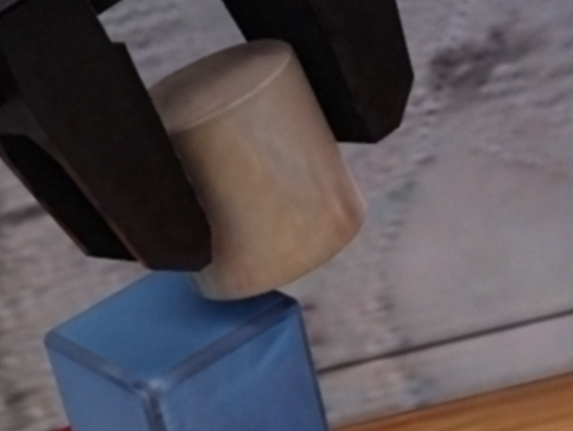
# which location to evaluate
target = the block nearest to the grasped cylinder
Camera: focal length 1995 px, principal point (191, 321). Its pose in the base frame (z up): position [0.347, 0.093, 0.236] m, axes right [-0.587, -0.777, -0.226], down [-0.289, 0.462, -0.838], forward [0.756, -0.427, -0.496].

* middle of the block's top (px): (167, 314)
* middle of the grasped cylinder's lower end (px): (280, 248)
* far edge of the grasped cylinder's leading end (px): (271, 215)
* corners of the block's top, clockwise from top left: (37, 332), (188, 245), (302, 296), (144, 391)
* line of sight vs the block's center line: 61°
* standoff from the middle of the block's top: 4.0 mm
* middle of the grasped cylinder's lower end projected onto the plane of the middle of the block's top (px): (285, 271)
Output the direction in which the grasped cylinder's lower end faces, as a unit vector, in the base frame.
[-0.20, -0.11, -0.97]
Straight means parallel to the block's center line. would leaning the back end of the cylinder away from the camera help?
no
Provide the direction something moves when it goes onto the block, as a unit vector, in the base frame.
[0.00, 0.00, -1.00]
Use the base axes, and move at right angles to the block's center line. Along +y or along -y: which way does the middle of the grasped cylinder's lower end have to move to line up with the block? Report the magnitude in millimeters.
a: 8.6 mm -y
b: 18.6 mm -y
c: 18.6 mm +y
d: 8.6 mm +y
c
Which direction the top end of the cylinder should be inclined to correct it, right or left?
It should be inclined to the right.
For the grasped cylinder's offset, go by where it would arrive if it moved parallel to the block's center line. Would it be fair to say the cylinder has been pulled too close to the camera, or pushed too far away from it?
pushed
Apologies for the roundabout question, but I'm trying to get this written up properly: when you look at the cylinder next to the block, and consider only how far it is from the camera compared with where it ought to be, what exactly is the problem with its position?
It's too far from the camera
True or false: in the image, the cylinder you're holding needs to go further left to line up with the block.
True
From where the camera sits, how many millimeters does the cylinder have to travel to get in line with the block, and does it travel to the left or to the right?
19.2 mm, to the left
